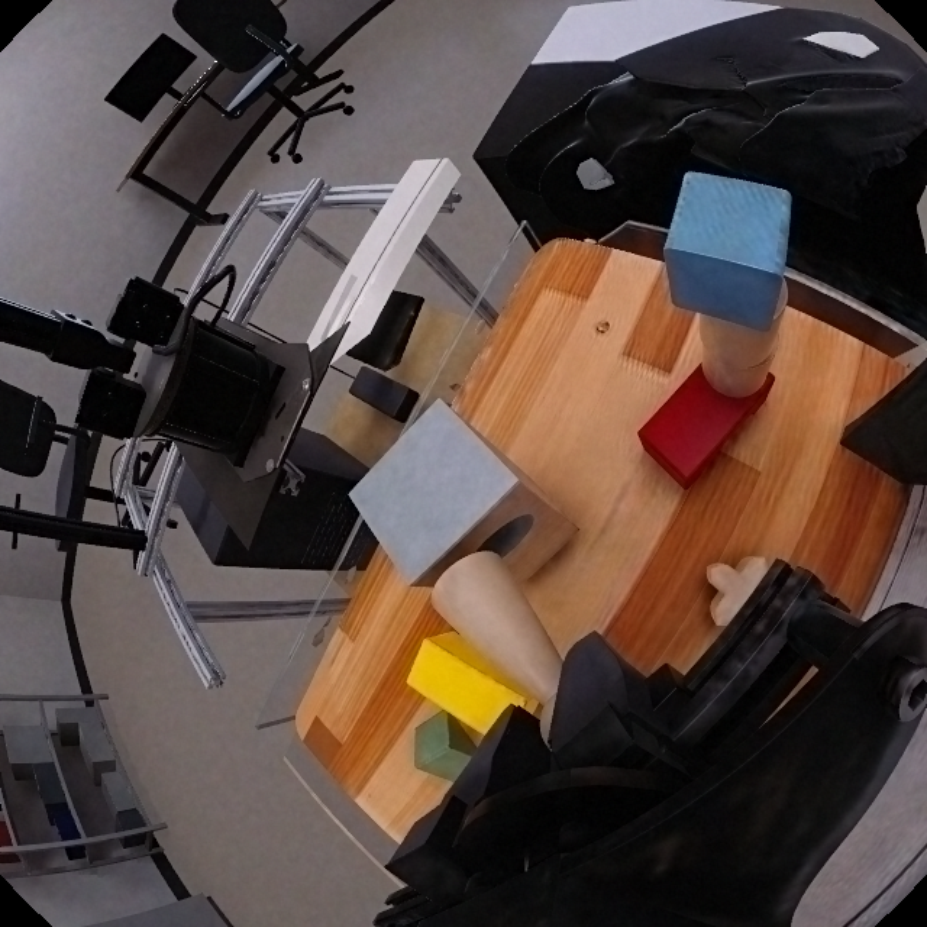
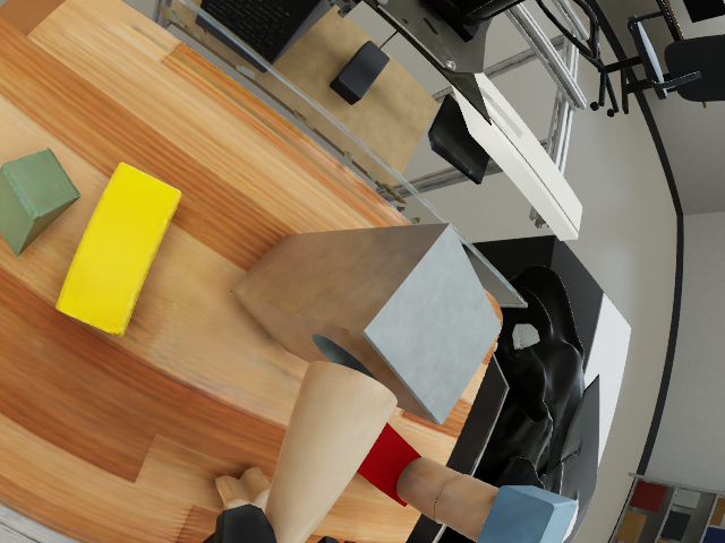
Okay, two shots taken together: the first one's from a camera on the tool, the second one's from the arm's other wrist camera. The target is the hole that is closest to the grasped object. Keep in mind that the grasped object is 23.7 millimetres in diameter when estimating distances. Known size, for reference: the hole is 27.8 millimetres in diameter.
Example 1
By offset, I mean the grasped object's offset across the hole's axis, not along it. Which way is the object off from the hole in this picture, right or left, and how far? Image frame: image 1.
Left, 15.6 mm

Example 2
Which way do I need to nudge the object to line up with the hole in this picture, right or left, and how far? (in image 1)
Right, 15.6 mm

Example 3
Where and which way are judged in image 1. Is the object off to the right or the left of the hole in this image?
The left

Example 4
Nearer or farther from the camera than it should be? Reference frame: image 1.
nearer

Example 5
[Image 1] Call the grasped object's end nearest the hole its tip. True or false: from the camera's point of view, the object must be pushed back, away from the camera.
True

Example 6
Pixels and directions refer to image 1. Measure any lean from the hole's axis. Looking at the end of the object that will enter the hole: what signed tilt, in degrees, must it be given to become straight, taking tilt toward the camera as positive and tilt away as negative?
16°

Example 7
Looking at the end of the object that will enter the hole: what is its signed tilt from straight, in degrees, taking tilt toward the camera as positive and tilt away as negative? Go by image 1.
-16°

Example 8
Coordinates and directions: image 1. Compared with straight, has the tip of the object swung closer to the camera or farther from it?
farther
